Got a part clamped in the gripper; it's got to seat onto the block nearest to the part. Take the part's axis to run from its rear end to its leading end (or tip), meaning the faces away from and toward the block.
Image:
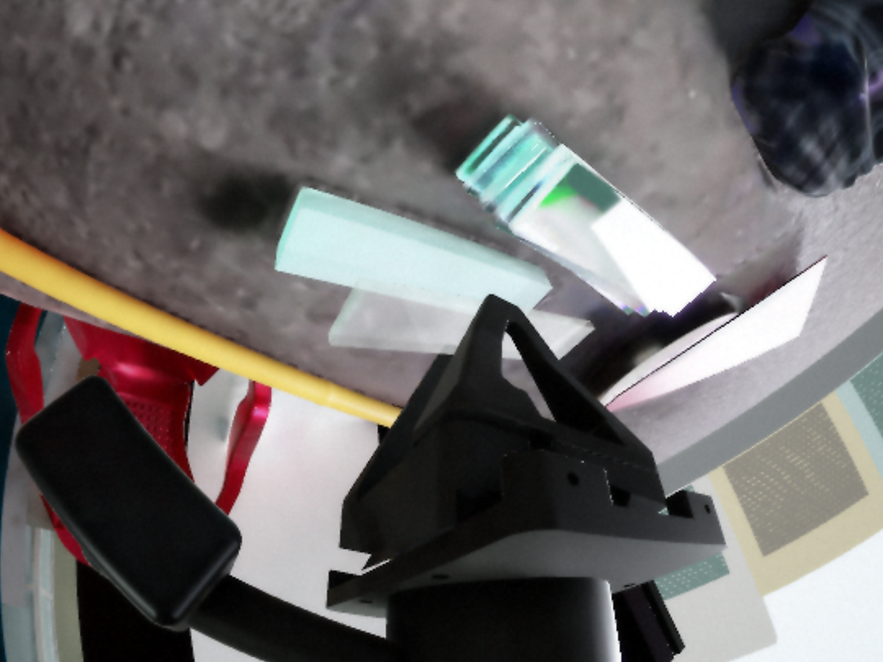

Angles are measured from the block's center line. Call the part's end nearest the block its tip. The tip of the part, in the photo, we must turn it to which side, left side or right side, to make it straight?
right
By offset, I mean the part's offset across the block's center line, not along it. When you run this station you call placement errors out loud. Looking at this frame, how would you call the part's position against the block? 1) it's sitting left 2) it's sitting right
2
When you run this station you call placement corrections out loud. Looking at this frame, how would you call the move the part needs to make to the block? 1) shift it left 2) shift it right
1
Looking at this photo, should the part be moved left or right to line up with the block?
It should be moved left.
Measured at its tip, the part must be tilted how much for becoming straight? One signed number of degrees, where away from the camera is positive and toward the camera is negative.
+5°
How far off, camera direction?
10.4 mm too far from the camera.
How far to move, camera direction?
10.4 mm toward the camera.
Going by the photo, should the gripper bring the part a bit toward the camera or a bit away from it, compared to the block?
A bit toward the camera, 10.4 mm.
